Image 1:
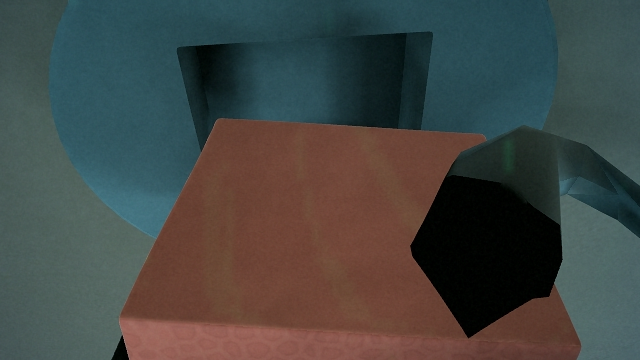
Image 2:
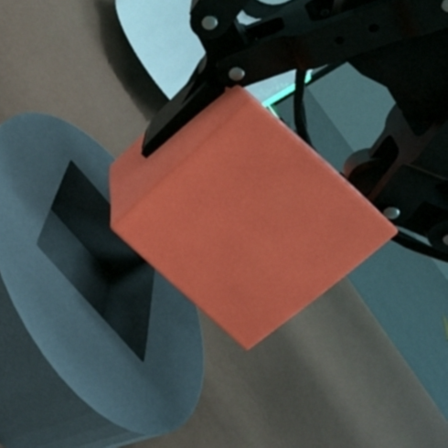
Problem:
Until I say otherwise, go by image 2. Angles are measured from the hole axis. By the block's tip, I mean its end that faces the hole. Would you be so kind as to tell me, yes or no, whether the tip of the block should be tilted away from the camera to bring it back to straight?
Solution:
Yes
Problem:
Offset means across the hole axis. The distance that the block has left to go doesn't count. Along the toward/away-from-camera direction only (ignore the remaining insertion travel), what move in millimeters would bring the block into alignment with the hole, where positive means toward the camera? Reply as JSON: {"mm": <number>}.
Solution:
{"mm": -3.8}
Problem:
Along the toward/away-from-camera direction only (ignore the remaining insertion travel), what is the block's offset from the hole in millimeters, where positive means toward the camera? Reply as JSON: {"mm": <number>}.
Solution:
{"mm": 3.8}
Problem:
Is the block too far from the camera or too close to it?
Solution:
Too close to the camera, by 3.8 mm.
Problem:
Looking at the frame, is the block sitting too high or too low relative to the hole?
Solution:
Too low
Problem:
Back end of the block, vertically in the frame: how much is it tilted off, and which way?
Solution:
14°, up
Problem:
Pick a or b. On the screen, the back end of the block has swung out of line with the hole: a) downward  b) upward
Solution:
b
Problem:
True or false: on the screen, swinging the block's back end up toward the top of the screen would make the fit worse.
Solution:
True
